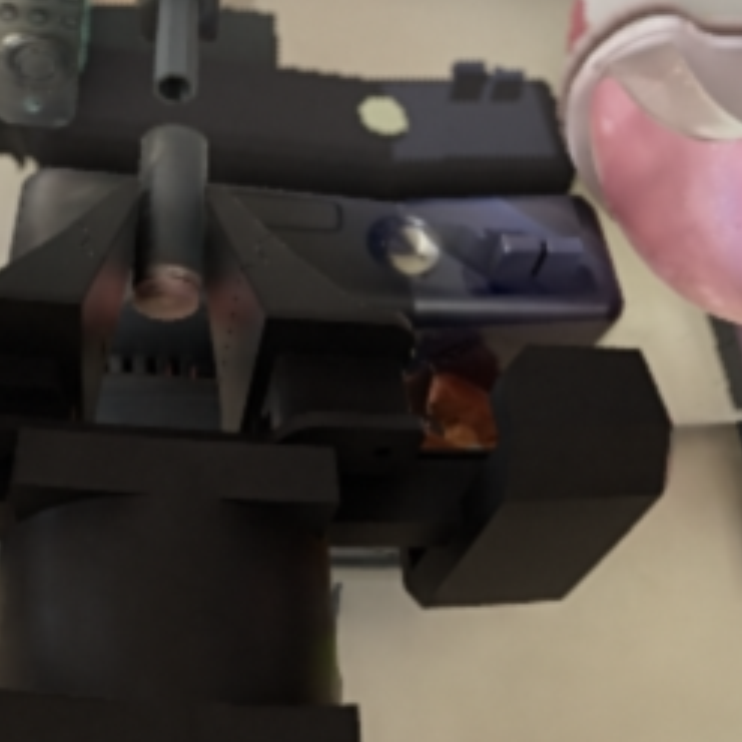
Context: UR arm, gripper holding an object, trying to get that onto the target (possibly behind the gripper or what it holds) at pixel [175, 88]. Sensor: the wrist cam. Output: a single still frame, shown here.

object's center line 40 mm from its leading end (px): x=166, y=280
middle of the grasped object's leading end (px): x=174, y=144
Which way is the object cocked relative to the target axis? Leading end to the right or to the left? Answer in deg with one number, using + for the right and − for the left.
0.6
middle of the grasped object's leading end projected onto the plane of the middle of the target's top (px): x=177, y=84
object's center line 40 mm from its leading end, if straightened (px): x=169, y=269
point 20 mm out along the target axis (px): x=172, y=139
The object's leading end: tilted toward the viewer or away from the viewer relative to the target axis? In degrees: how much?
toward, 6.9°
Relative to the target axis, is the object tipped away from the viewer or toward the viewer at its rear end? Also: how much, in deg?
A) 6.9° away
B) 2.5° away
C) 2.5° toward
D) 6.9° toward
A
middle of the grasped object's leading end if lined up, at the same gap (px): x=172, y=148
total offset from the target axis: 2 mm
